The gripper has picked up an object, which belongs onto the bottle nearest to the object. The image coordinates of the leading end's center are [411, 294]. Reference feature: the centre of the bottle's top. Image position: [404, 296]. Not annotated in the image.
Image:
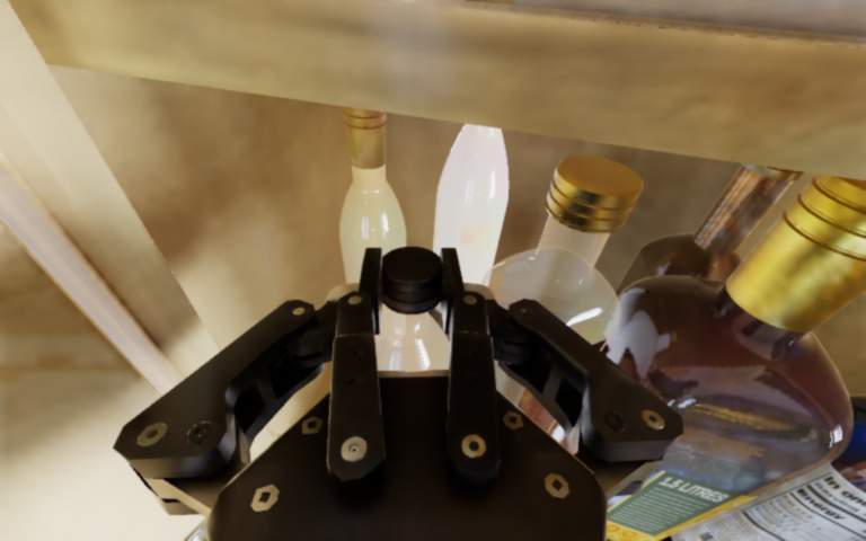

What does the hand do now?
Tilt the object's upper end 7 degrees towards the camera, pivoting on its leading end. Shift the object 3.5 mm left and 1.8 mm away from the camera. Then push it straight on.
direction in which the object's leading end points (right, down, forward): [-0.04, 0.81, 0.58]
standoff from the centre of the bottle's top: 3.6 mm
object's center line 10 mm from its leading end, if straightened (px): [411, 279]
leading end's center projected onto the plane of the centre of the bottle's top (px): [411, 299]
